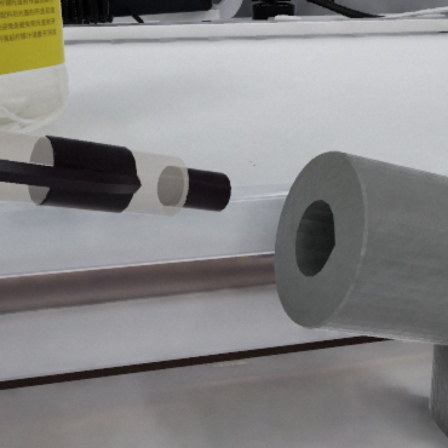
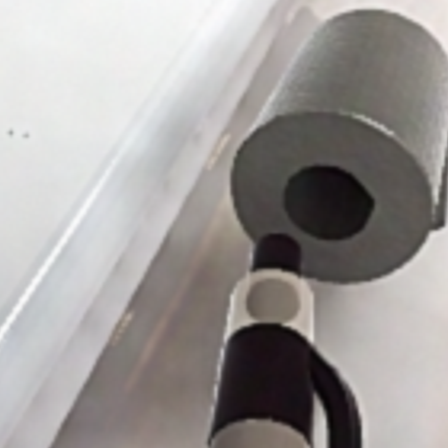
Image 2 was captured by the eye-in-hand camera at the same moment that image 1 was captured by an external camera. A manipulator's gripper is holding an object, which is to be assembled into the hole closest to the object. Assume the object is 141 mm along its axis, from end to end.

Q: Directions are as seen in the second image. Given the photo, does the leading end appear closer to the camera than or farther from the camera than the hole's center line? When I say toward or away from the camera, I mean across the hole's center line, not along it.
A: closer
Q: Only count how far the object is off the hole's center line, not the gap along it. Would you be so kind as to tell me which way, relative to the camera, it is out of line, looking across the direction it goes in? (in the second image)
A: Toward the camera
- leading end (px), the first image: (220, 192)
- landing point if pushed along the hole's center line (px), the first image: (315, 210)
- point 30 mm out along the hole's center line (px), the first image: (165, 212)
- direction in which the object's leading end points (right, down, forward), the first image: [0.81, 0.08, 0.59]
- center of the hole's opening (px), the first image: (315, 238)
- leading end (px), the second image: (277, 252)
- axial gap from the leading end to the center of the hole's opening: 19.7 mm
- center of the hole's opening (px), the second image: (328, 204)
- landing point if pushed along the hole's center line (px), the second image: (309, 178)
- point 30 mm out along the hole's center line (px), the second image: (282, 329)
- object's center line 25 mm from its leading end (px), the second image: (264, 388)
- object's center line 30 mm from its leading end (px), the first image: (63, 173)
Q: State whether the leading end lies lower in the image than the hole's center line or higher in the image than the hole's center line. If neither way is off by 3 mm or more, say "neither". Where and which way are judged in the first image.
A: higher
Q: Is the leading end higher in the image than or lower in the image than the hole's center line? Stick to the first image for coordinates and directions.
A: higher
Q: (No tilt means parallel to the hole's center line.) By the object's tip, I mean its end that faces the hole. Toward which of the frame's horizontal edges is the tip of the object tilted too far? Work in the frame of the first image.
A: Toward the top edge
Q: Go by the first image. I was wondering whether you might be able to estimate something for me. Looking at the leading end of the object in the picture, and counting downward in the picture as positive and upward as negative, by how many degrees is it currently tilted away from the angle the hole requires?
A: -3°
